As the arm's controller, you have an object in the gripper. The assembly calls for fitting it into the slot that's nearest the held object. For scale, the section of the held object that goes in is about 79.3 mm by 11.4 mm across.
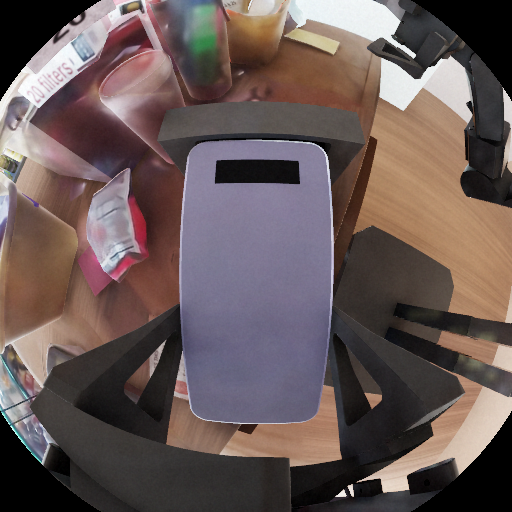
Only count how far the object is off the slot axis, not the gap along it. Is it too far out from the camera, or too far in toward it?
Too far in toward the camera, 3.5 mm.

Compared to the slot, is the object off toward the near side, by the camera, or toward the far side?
Toward the near side, 3.5 mm.

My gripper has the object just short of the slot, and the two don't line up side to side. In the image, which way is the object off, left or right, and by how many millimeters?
Left, 3.3 mm

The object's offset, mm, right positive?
-3.3 mm

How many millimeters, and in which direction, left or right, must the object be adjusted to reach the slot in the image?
3.3 mm, right

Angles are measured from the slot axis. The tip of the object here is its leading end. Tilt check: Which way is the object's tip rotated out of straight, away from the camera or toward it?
The tip is rotated 3° toward the camera.

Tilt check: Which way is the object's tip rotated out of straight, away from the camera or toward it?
The tip is rotated 3° toward the camera.
